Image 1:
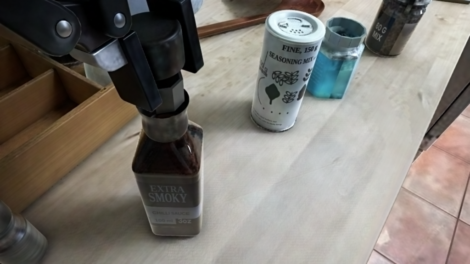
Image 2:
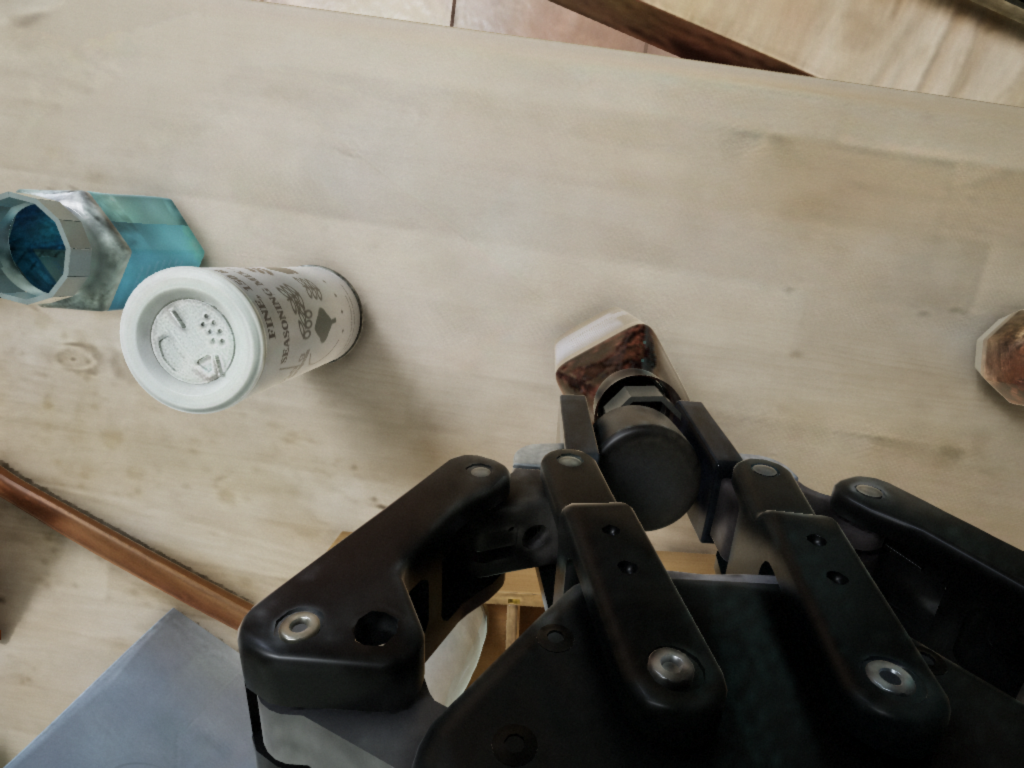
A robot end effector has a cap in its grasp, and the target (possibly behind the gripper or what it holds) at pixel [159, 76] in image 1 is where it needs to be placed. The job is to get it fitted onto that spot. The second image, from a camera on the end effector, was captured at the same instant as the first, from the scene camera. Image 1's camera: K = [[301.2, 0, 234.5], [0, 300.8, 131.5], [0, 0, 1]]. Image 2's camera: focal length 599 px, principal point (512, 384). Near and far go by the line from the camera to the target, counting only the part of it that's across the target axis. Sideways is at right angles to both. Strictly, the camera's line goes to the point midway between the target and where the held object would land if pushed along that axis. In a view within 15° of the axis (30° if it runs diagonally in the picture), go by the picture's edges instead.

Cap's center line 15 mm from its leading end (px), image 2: (643, 475)
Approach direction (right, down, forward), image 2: [0.06, -0.19, 0.98]
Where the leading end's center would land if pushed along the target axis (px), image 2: (630, 449)
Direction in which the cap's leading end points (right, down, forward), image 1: [0.00, 0.64, 0.77]
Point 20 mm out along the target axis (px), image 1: (153, 38)
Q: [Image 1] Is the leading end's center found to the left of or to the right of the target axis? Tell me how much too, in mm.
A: Left, 0.3 mm
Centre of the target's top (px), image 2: (646, 433)
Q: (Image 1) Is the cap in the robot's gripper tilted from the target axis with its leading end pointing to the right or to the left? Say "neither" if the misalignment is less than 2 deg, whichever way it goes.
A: Right
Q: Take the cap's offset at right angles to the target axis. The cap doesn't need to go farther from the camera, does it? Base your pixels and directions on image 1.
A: No, it doesn't.
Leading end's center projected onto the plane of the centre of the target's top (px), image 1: (157, 68)
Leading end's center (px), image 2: (631, 453)
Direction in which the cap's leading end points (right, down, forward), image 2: [0.01, -0.25, 0.97]
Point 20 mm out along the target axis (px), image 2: (660, 456)
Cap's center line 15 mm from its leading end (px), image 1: (149, 33)
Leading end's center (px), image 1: (156, 62)
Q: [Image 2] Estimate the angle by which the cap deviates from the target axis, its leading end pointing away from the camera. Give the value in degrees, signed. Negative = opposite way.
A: -4
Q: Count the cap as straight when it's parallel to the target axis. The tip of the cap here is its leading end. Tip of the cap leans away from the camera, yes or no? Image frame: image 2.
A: No
